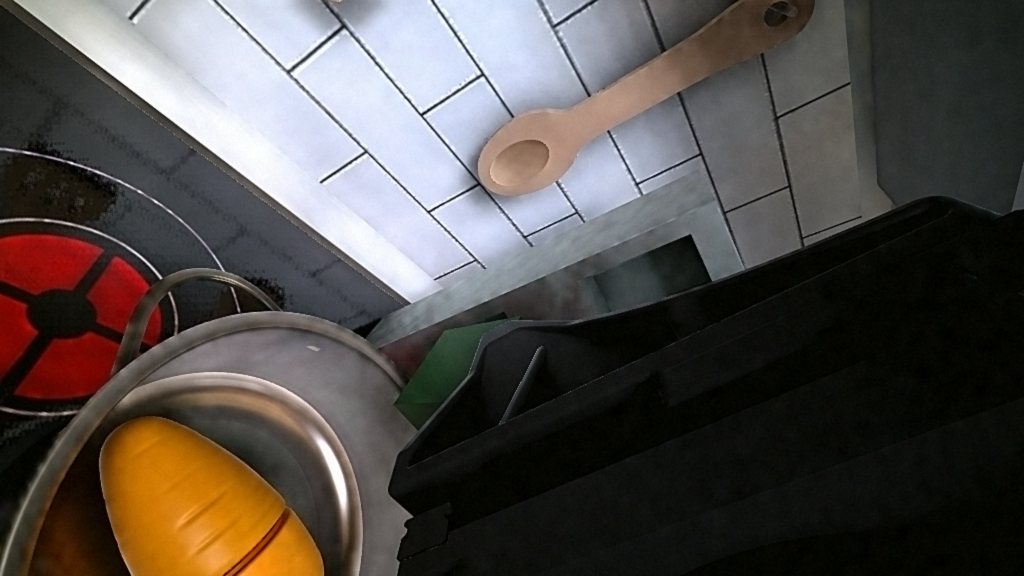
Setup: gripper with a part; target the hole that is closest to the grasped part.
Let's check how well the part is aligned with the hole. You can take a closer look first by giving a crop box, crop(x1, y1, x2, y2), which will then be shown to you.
crop(390, 120, 730, 460)
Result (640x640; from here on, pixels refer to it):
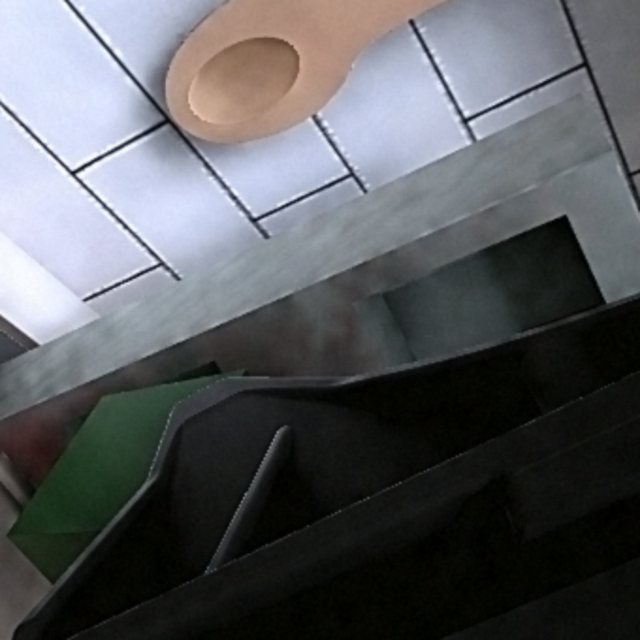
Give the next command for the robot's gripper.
Swing the part's back end 6° right and 17° towards the camera, pivoting on its leading end. Move the part 0.55 cm left and 2.17 cm away from the camera. Then push it straight in.
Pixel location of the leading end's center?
(204, 430)
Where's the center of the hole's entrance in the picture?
(170, 445)
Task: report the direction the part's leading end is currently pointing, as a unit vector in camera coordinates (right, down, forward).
[0.38, -0.63, 0.67]
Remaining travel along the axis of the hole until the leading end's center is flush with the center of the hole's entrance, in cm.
1.74 cm
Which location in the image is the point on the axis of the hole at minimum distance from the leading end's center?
(149, 493)
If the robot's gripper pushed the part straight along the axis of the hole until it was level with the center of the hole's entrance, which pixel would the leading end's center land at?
(223, 384)
